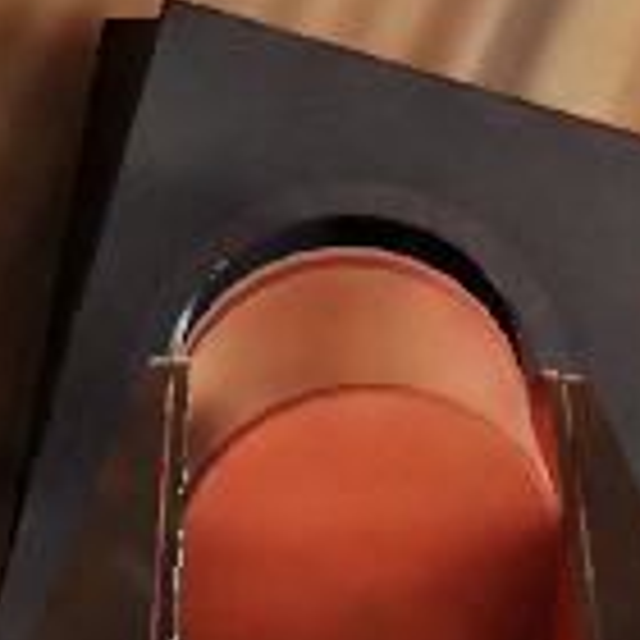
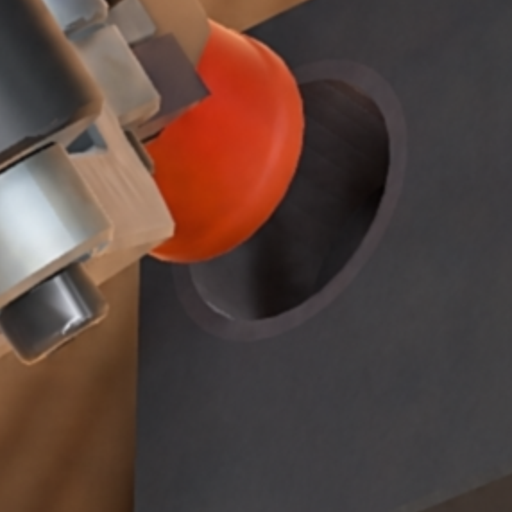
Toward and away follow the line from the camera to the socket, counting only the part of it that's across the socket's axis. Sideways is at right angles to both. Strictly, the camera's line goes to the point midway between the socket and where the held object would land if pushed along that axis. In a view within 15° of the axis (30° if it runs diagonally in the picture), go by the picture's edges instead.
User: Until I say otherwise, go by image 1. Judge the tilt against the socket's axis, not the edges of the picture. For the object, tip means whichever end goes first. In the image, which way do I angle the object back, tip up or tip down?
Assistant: Tip down

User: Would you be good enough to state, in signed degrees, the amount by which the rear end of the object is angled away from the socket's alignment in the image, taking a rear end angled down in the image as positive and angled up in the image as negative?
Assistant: +10°

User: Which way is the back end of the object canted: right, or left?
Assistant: It's canted right.

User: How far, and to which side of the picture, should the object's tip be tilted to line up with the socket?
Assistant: 2° to the right
